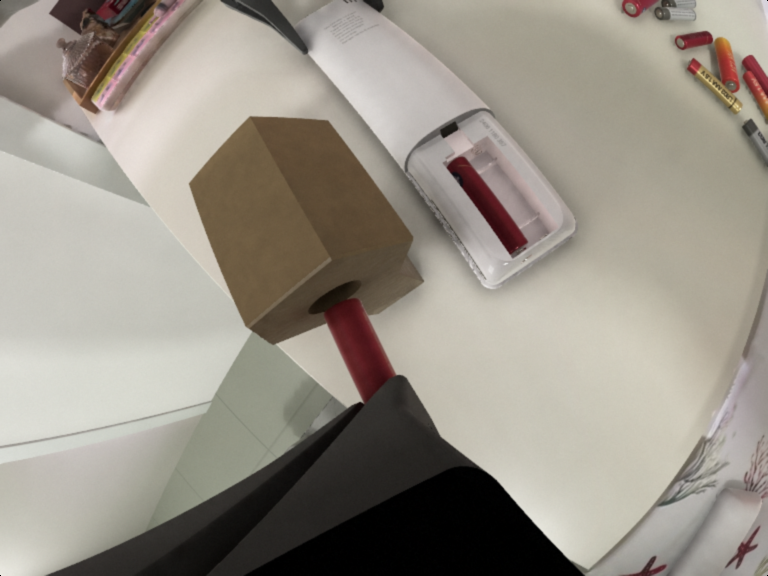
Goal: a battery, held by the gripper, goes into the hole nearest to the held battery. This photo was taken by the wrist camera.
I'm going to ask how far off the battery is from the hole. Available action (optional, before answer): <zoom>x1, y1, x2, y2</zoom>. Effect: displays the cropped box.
<zoom>260, 250, 430, 420</zoom>
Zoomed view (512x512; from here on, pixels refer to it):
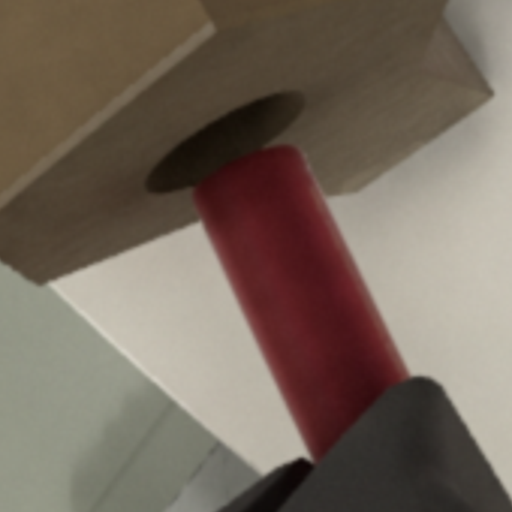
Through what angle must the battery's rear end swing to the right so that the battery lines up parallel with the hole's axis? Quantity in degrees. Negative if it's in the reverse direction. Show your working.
Leading end at [242, 166]
20 mm back along its center line: [346, 385]
If it were straight, that would be at [368, 373]
The difference has a component of 25.0 px to the left
At about 12.38 px/mm, that's 25.0 / 12.38 = 2.0 mm
Its rear end leans asin(2.0 / 20) = 6° that way, so its leading end points to the right
=> 6
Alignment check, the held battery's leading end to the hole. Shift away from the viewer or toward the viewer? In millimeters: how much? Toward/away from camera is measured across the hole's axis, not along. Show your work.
Leading end at [242, 166], hole at [226, 144]
Gap along the axis ≈ 1.9 mm
Pushed straight in, it lands at [231, 148]
Its miss has a component of 5.9 px away from the viewer
Scale that way ≈ 3.08 px/mm
Offset = 5.9 / 3.08 = 1.9 mm
=> Toward, 1.9 mm
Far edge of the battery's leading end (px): [249, 178]
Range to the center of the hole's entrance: 8.2 cm
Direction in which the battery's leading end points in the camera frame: [-0.43, -0.87, 0.22]
